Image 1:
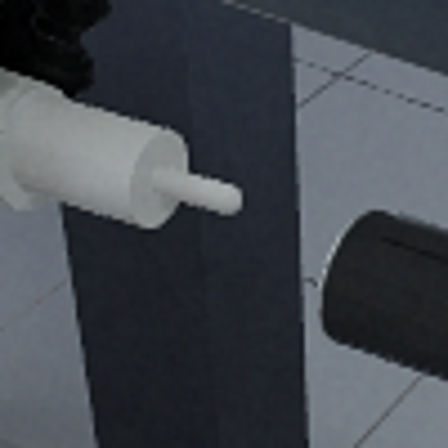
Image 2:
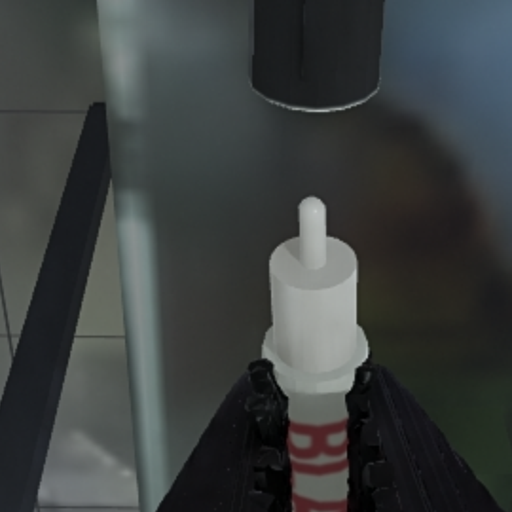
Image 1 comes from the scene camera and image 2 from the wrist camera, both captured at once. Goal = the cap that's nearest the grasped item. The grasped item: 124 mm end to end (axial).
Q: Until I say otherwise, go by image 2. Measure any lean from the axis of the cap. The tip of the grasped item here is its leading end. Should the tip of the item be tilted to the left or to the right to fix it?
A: The tip should be tilted to the right.

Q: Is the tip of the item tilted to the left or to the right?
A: The tip is tilted to the left.

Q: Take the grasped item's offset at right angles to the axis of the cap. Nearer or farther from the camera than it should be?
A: nearer

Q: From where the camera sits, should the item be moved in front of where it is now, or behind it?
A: behind
